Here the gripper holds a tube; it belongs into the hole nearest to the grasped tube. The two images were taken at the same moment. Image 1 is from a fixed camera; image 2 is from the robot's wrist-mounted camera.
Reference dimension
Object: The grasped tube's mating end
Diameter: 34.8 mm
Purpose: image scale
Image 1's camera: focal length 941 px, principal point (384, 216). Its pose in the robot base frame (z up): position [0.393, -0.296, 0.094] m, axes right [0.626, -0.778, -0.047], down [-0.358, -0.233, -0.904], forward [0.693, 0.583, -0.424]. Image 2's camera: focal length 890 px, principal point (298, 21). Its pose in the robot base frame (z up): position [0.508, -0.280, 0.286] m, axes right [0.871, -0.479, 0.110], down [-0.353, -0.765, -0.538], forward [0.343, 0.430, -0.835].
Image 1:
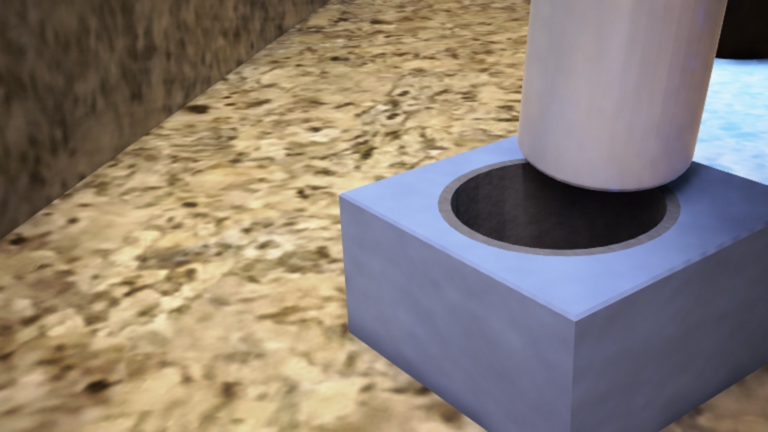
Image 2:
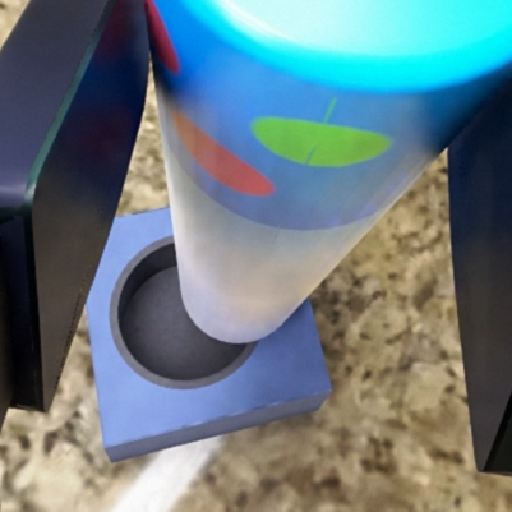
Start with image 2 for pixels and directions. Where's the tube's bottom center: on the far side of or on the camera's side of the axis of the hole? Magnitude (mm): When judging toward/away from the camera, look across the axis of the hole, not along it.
far side, 7.3 mm

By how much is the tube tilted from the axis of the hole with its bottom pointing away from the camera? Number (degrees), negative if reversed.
9

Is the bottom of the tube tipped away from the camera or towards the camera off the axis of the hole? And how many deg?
away, 9 degrees
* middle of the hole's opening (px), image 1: (556, 200)
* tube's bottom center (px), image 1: (603, 149)
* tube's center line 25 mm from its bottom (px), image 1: (619, 31)
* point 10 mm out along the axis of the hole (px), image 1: (558, 152)
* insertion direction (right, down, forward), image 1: [0.05, 0.90, 0.42]
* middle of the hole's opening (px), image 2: (188, 307)
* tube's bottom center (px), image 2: (239, 281)
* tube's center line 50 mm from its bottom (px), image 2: (245, 254)
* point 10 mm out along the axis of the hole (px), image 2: (188, 298)
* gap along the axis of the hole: 5.6 mm
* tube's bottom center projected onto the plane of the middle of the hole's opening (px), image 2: (238, 287)
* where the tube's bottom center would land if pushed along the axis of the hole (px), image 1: (601, 175)

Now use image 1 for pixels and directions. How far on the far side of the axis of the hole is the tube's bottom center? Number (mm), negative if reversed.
13.4

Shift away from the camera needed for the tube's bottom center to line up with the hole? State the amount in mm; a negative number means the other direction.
-13.4
